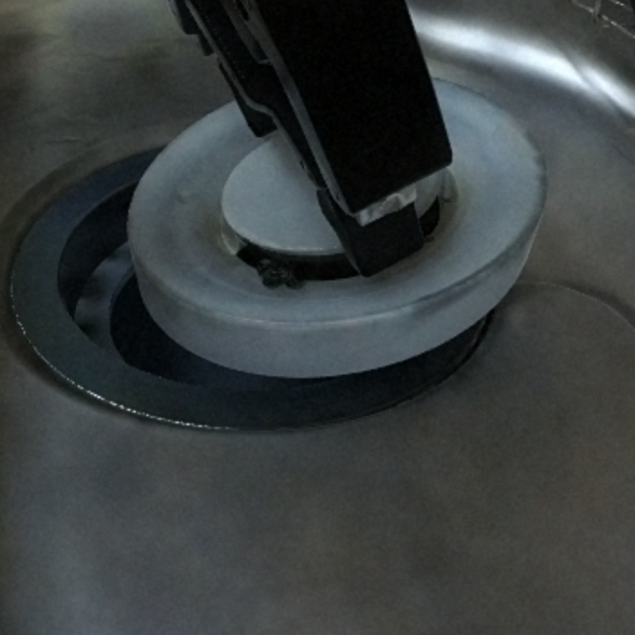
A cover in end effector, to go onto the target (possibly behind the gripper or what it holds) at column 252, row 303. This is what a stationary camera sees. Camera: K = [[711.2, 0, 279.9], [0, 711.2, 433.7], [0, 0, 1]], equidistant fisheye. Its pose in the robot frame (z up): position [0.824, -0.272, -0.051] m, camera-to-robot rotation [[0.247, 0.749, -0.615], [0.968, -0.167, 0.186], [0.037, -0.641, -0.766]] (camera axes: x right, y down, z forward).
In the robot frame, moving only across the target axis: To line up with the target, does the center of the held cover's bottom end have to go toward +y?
No
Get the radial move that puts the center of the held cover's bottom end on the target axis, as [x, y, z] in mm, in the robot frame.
[-18.1, -22.8, 0.0]
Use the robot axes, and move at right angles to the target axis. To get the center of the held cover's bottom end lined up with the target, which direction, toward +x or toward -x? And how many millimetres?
18 mm -x
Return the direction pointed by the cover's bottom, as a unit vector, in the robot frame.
[-0.04, 0.27, -0.96]
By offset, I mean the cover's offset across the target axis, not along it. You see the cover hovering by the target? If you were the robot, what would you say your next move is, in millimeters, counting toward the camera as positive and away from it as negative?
-11 mm
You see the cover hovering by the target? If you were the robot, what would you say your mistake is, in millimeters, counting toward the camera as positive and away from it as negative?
+11 mm
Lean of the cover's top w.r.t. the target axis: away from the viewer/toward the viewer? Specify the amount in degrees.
7° toward
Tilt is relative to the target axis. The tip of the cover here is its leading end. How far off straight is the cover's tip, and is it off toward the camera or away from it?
7°, away from the camera
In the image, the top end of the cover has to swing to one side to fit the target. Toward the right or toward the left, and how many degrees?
Toward the right, 14°
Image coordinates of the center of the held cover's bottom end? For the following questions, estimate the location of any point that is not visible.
[329, 214]
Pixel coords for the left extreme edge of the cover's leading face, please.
[137, 243]
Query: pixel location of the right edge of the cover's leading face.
[533, 195]
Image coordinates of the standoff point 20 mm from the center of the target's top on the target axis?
[253, 264]
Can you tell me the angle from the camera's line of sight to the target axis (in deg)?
50
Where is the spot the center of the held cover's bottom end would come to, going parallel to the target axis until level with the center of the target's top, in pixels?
[318, 324]
